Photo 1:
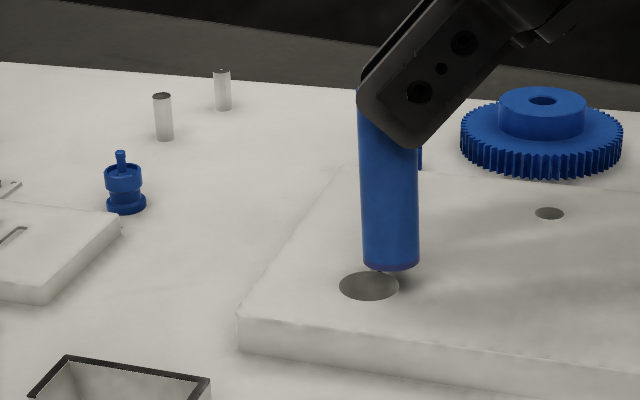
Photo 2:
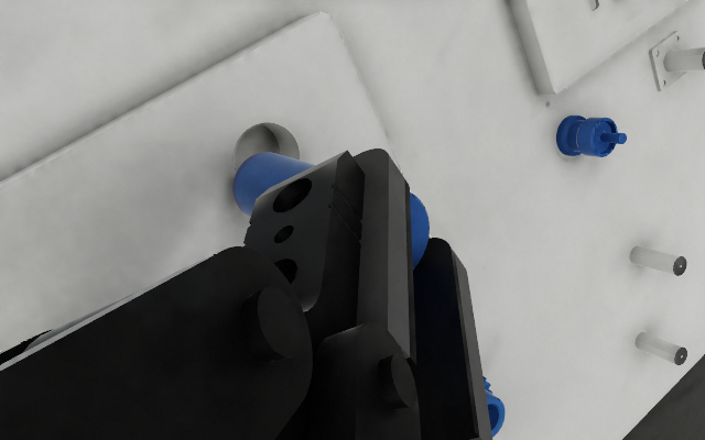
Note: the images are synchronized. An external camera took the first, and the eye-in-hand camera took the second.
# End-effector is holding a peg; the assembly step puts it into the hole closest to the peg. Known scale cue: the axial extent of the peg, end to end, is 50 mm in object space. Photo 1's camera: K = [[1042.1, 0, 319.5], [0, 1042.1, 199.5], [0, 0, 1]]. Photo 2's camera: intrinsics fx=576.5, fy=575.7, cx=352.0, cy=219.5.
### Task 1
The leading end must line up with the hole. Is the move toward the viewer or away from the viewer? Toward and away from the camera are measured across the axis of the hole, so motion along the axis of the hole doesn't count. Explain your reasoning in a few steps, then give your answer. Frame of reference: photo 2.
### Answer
Photo 2: leading end at [264, 185], hole at [267, 157]
Photo 1: leading end at [391, 261], hole at [368, 285]
Let g be the gap along the axis, d the offset away from photo 2's camera, and s the offset downward in photo 2
s ≈ 6.6 mm
In photo 2 it looks 0.8 mm out along the axis: 0.34 g + 0.94 d - 0.06 s = 0.8
In photo 1 it looks 6.7 mm out along the axis: 0.86 g + 0.45 d + 0.23 s = 6.7
Solving: g = 6.6 mm, d = -1.1 mm
=> Away
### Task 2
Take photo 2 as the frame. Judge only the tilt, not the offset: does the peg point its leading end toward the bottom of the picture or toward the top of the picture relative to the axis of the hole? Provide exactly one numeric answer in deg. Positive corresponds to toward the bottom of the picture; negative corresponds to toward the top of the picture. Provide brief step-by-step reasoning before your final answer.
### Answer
Leading end at [264, 185]
10 mm back along its center line: [283, 193]
If it were straight, that would be at [279, 191]
The difference has a component of 1.0 px toward the bottom of the picture
At about 4.56 px/mm, that's 1.0 / 4.56 = 0.2 mm
Its back end leans asin(0.2 / 10) = 1° that way, so its leading end points toward the top of the picture
=> -1
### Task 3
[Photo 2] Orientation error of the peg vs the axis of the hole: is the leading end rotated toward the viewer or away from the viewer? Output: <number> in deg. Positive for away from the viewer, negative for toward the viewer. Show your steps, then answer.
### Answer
Leading end at [264, 185]
10 mm back along its center line: [283, 193]
If it were straight, that would be at [279, 191]
The difference has a component of 4.5 px away from the viewer
At about 4.26 px/mm, that's 4.5 / 4.26 = 1.1 mm
Its back end leans asin(1.1 / 10) = 6° that way, so its leading end points toward the viewer
=> -6
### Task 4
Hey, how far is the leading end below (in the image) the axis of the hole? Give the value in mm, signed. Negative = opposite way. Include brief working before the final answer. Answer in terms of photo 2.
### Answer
Leading end at [264, 185], hole at [267, 157]
Gap along the axis ≈ 6.5 mm
Pushed straight in, it lands at [255, 182]
Its miss has a component of 27.1 px toward the bottom of the picture
Scale that way ≈ 4.11 px/mm
Offset = 27.1 / 4.11 = 6.6 mm
=> 6.6
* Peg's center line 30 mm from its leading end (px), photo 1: [388, 159]
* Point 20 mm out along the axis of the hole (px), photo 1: [368, 222]
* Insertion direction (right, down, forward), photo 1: [0.03, 0.90, 0.43]
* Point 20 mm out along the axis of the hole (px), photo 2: [299, 165]
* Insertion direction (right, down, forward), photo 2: [-0.47, -0.18, 0.87]
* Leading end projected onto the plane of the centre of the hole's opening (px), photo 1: [391, 281]
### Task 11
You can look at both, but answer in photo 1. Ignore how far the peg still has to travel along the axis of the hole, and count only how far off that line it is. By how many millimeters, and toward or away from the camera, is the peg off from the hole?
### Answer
2.1 mm away from the camera.
